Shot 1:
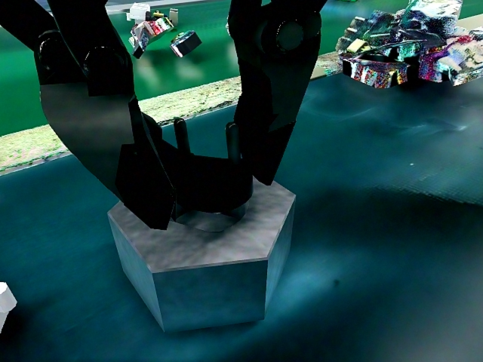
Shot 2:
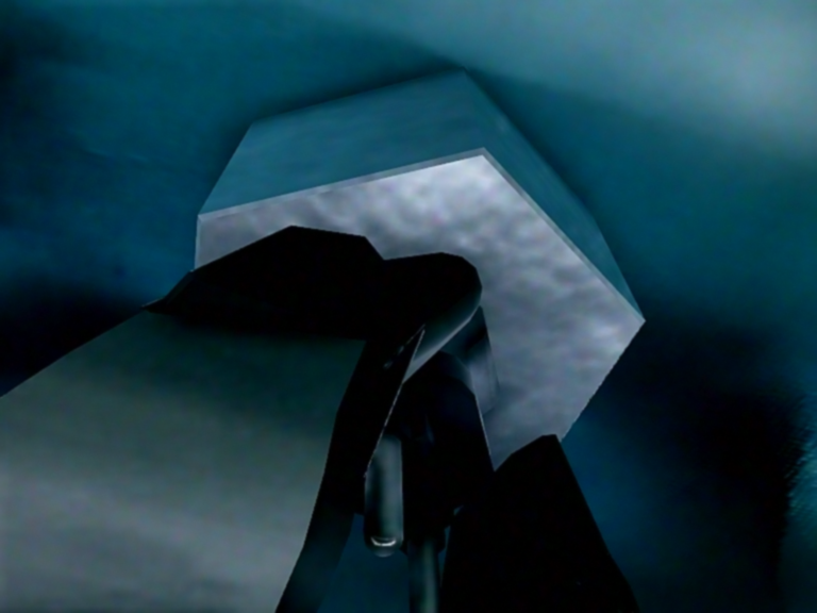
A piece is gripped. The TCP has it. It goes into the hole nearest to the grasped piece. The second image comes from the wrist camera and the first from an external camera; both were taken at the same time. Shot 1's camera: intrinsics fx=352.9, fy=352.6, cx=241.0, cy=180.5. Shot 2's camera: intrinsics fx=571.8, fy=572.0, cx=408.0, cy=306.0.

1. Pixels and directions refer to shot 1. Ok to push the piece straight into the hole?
Not yet. Swing the piece's rear end 3.6° to the right and 5.7° nearer to the camera, pivoting on its leading end. Shift the piece 3.7 mm to the left and 3.0 mm further from the camera. Then slide it straight in.
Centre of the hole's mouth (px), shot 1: (204, 202)
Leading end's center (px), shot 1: (213, 193)
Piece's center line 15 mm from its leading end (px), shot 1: (209, 156)
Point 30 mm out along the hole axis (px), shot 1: (199, 131)
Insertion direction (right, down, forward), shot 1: [0.00, 0.82, 0.58]
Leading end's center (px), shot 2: (402, 421)
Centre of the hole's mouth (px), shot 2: (401, 367)
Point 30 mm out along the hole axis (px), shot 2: (397, 560)
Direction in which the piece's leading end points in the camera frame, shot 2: [-0.03, -0.53, 0.85]
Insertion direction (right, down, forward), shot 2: [0.00, -0.62, 0.79]
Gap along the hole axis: 6.3 mm
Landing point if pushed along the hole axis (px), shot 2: (402, 390)
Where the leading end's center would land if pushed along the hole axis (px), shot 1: (214, 206)
